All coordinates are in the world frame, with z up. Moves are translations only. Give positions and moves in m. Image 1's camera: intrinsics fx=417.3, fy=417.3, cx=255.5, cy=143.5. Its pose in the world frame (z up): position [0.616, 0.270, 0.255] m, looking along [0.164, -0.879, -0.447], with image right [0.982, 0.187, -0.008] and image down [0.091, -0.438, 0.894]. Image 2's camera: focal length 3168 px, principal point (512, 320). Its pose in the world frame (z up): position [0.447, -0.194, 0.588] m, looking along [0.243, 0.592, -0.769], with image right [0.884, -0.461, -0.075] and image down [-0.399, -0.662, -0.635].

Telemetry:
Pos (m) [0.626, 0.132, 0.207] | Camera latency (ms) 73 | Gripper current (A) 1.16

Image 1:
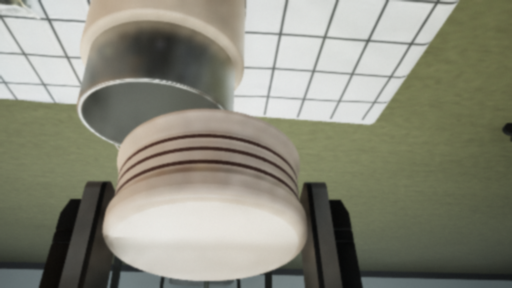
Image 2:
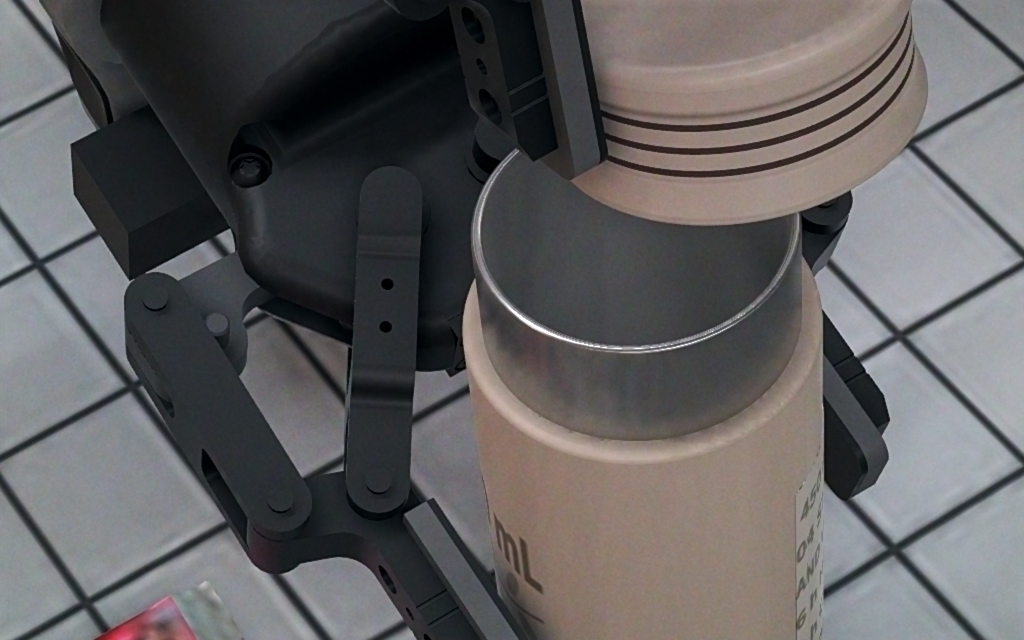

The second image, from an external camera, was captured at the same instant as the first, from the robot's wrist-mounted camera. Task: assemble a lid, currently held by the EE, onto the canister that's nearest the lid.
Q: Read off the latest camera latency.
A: 73 ms

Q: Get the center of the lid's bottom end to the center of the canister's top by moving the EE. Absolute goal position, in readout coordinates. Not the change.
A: [0.605, 0.131, 0.190]
